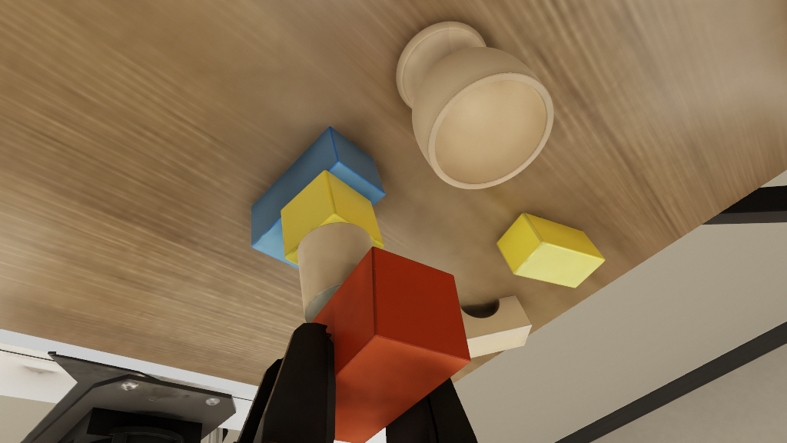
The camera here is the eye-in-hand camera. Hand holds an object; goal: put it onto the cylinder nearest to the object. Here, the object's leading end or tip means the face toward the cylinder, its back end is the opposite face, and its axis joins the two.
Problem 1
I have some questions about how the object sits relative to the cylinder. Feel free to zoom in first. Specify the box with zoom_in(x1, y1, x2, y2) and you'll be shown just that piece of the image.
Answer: zoom_in(220, 163, 500, 443)
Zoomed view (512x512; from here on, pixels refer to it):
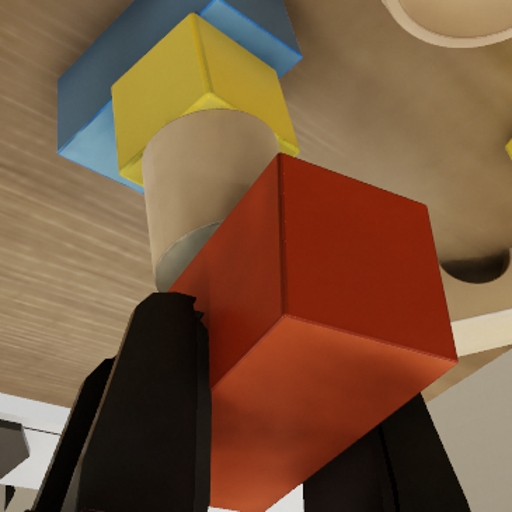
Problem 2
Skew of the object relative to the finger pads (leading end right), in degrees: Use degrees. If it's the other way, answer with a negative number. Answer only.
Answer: 0
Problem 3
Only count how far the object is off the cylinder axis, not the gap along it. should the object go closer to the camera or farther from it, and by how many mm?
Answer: farther from the camera, 4 mm
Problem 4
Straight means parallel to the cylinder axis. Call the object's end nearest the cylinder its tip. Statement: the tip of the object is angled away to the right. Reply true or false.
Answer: true
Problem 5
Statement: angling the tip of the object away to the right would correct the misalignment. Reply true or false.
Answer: false
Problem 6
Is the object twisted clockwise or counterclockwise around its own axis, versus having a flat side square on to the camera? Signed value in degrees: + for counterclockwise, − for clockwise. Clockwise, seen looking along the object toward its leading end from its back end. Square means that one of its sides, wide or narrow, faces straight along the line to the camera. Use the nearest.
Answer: -29
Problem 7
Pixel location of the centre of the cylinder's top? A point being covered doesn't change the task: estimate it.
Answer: [232, 269]
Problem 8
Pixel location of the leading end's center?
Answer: [266, 277]
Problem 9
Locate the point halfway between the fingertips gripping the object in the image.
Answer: [254, 348]
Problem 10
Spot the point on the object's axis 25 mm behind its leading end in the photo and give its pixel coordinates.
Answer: [269, 408]
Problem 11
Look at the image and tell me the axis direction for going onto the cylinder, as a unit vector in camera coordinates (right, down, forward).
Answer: [-0.23, -0.66, 0.71]
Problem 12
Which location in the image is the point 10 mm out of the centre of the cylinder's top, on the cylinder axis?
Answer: [241, 314]
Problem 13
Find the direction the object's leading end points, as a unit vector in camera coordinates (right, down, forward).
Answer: [-0.07, -0.68, 0.73]
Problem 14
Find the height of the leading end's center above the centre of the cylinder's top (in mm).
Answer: 6 mm
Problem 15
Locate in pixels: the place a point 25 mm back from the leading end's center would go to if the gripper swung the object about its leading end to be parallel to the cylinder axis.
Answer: [295, 405]
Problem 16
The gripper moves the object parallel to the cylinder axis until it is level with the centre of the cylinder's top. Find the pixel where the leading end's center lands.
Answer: [260, 249]
